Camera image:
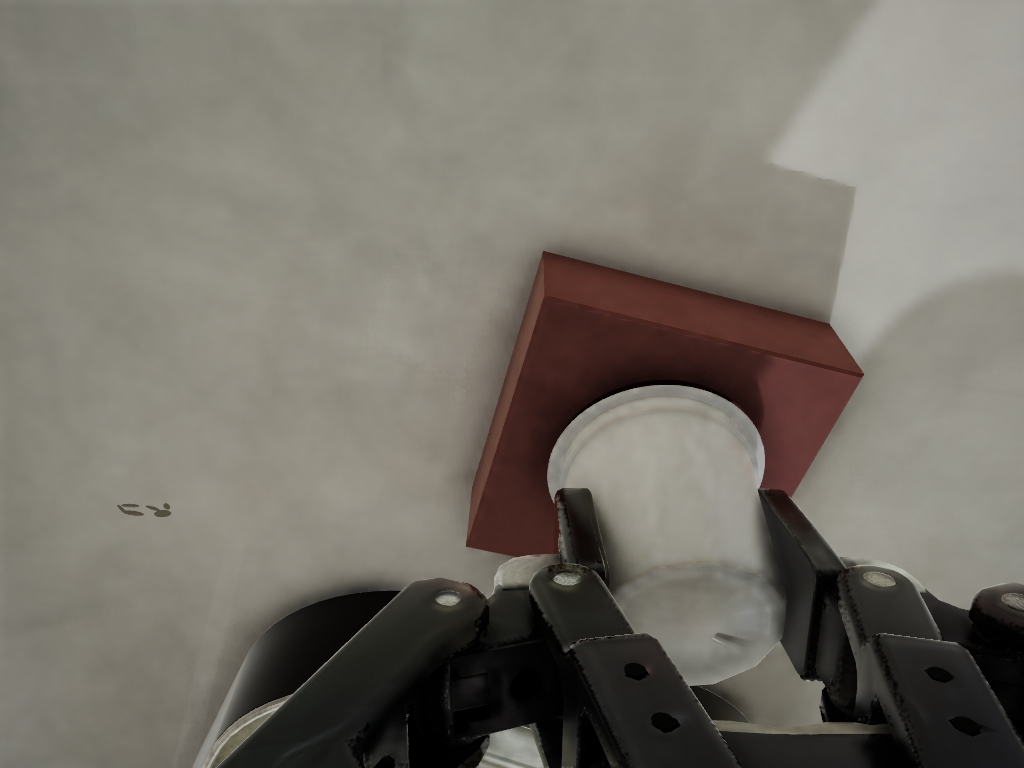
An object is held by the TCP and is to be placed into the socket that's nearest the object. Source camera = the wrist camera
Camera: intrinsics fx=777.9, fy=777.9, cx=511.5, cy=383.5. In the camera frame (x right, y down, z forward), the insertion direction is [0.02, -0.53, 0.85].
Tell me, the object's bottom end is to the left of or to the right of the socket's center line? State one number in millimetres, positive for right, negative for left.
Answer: -0.4

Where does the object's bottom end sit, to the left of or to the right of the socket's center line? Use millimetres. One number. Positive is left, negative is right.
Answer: 0.4

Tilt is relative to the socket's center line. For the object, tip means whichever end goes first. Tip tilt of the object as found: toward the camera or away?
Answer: As found, the tip is tilted 2° toward the camera.

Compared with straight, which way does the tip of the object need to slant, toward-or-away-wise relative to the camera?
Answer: Away from the camera

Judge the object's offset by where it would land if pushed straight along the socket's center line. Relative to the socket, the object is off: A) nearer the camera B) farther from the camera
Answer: A

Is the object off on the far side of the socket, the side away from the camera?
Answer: No
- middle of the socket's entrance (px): [655, 468]
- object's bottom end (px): [654, 470]
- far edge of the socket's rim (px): [671, 544]
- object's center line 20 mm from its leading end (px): [667, 530]
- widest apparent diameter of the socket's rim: 213 px
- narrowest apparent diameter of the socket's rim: 165 px
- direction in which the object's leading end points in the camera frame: [0.01, -0.56, 0.83]
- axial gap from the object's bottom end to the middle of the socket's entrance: 5.6 mm
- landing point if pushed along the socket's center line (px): [651, 456]
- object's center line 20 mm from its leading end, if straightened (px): [666, 528]
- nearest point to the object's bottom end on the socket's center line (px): [659, 483]
